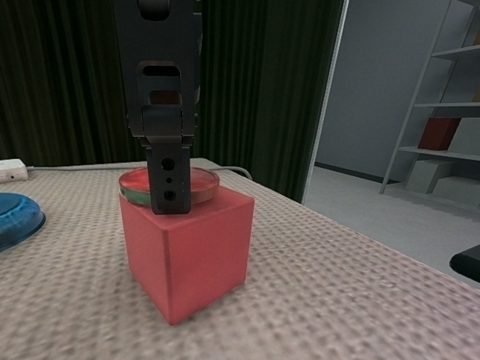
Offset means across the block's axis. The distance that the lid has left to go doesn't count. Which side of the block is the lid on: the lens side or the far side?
the far side
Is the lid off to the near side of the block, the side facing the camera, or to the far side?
far
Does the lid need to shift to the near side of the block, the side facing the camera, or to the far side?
near
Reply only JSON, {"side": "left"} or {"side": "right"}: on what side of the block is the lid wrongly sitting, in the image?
{"side": "left"}
